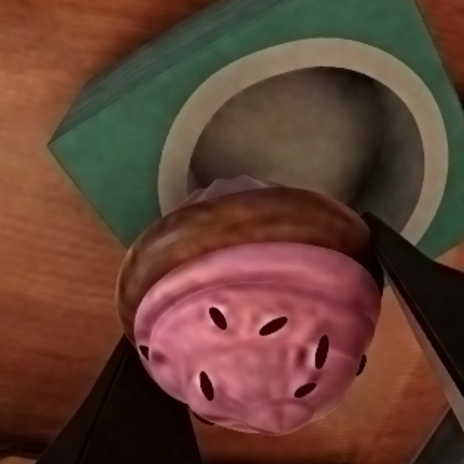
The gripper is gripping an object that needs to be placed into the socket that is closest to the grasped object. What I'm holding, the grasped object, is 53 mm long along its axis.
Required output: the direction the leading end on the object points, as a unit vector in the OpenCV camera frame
[-0.17, -0.51, 0.85]
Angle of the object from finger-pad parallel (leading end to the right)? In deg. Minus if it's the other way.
0
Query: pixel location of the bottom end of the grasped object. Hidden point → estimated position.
[237, 221]
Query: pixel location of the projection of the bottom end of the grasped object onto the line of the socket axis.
[315, 193]
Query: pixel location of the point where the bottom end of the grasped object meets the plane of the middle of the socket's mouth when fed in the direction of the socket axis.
[235, 211]
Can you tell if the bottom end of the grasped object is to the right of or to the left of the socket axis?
left
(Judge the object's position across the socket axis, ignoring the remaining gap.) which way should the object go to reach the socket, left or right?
right
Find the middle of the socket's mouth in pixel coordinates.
[311, 184]
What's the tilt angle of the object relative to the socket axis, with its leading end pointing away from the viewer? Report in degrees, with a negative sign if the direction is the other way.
-11
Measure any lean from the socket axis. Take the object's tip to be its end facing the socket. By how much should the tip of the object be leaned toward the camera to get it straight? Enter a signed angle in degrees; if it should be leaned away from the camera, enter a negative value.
-11°
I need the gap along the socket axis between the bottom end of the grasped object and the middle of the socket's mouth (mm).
4.5
